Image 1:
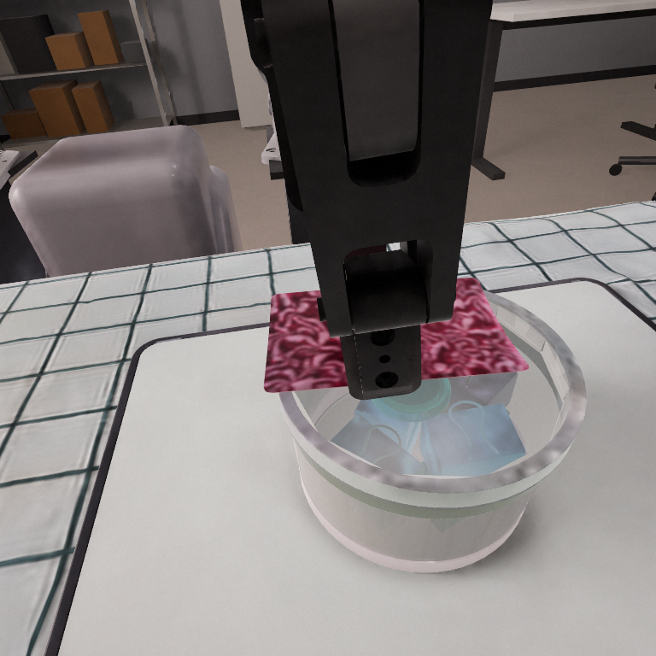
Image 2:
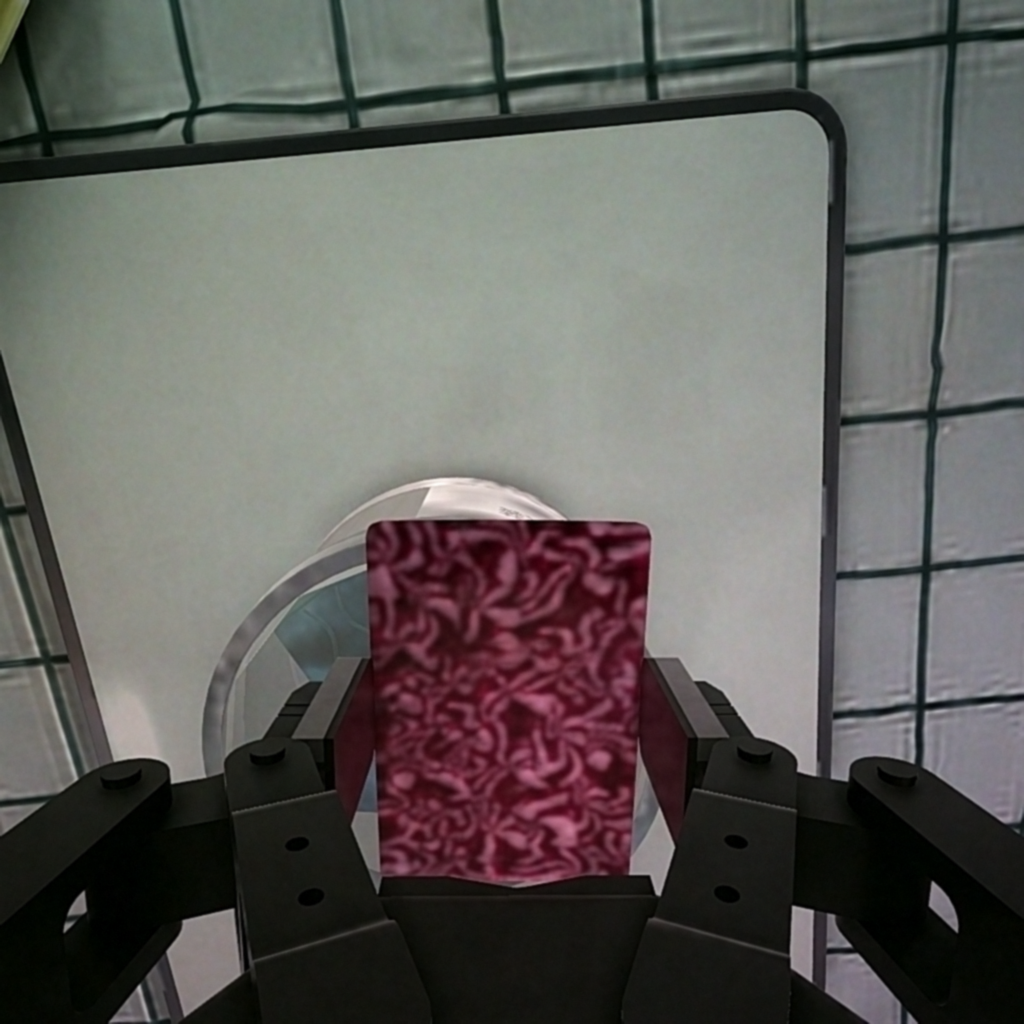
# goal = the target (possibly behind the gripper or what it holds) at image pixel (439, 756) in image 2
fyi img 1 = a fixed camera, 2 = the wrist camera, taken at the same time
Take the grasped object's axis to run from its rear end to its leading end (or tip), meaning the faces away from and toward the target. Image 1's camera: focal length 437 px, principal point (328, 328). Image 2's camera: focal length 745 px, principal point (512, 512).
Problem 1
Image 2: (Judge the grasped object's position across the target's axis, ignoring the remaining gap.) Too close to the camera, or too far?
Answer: Too close.

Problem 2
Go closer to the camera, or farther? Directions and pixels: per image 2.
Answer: Farther.

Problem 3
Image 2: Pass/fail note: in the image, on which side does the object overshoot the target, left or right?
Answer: Right
